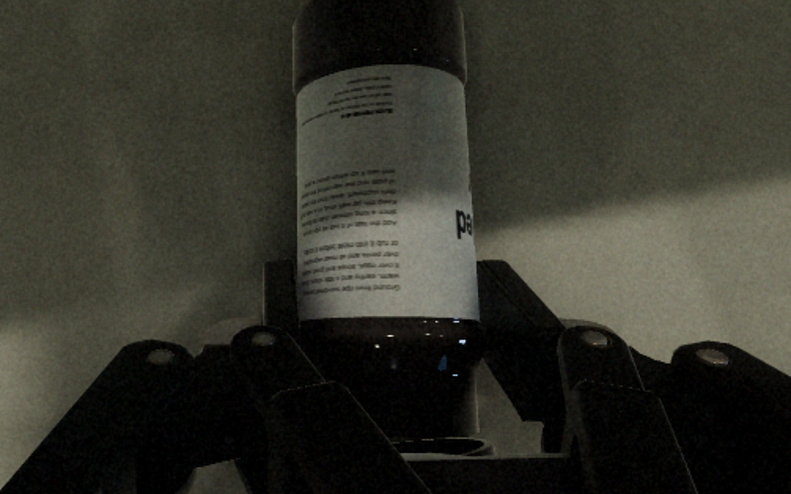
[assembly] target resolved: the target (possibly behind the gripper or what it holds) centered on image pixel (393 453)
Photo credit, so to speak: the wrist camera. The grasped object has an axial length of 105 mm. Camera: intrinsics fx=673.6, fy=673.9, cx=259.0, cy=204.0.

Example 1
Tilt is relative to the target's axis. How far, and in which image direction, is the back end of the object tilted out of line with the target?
8° to the right
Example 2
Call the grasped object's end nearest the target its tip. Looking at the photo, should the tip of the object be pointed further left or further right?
It should be pointed further right.
